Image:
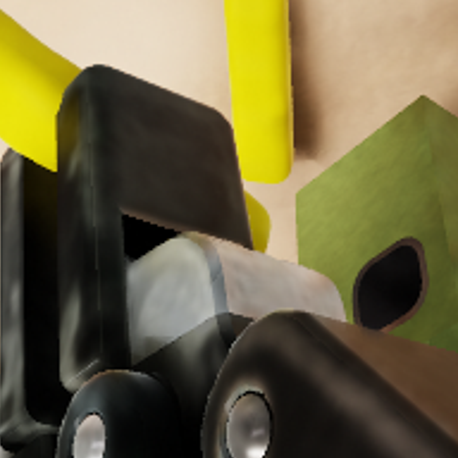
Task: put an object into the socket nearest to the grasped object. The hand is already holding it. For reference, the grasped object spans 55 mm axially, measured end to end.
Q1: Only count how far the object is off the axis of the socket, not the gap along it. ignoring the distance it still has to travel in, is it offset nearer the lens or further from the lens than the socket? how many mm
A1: nearer the lens, 2 mm

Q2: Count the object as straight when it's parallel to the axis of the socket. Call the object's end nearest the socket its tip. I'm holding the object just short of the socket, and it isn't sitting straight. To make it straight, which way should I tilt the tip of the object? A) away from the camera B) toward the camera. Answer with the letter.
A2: A

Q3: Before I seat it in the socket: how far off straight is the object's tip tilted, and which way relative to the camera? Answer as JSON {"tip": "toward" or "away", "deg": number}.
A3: {"tip": "toward", "deg": 8}

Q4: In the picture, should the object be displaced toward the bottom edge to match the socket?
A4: No

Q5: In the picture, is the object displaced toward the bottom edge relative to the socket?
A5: Yes

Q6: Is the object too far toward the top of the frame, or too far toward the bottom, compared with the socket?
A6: Too far toward the bottom

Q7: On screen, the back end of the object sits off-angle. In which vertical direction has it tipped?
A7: Up

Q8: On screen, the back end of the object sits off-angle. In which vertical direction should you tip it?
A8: Down
